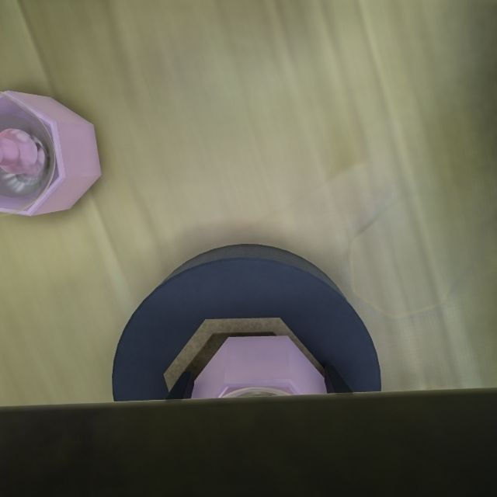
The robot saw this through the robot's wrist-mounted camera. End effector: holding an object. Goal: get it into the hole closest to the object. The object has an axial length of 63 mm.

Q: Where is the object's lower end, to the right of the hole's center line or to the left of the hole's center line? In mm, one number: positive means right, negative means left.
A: 5.6
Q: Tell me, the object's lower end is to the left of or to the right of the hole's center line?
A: Right
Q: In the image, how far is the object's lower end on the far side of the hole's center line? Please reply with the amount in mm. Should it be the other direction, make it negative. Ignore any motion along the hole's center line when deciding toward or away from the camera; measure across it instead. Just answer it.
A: 0.0
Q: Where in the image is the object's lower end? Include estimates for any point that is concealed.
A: (259, 392)
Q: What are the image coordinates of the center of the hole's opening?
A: (245, 390)
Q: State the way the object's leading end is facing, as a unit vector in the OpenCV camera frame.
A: [0.02, -0.14, 0.99]
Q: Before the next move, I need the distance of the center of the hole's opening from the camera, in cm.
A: 16.6 cm
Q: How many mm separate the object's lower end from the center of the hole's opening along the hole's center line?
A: 1.0 mm
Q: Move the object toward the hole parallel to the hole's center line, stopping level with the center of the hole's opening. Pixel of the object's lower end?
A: (259, 391)
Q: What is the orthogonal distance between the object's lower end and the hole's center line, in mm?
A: 5.6
